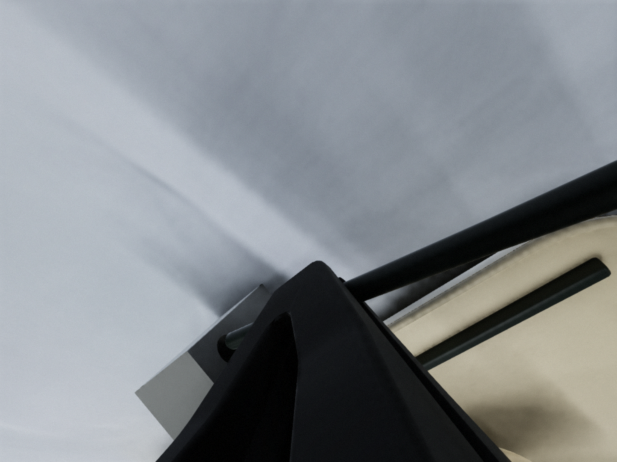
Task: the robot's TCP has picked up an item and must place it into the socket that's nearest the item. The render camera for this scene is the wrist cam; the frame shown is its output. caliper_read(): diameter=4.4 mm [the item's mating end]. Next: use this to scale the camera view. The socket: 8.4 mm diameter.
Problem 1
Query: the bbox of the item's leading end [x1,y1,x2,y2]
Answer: [223, 333, 237, 350]
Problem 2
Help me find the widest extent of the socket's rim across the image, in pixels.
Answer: 31 px
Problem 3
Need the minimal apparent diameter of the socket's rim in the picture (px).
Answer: 23 px
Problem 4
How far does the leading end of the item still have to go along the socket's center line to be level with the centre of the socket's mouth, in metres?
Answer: 0.0049 m
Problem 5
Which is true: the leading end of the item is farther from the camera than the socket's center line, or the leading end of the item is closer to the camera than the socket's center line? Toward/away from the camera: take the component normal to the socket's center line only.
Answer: closer
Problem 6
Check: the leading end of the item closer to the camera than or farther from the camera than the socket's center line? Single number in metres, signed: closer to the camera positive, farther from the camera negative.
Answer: +0.0033
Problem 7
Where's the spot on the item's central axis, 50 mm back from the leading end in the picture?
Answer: [388, 277]
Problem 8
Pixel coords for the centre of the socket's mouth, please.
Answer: [230, 349]
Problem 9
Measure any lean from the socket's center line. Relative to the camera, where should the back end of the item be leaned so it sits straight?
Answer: Away from the camera
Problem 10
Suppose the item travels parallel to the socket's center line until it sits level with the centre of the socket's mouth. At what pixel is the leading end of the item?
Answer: [219, 350]
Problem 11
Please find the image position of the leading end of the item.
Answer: [230, 341]
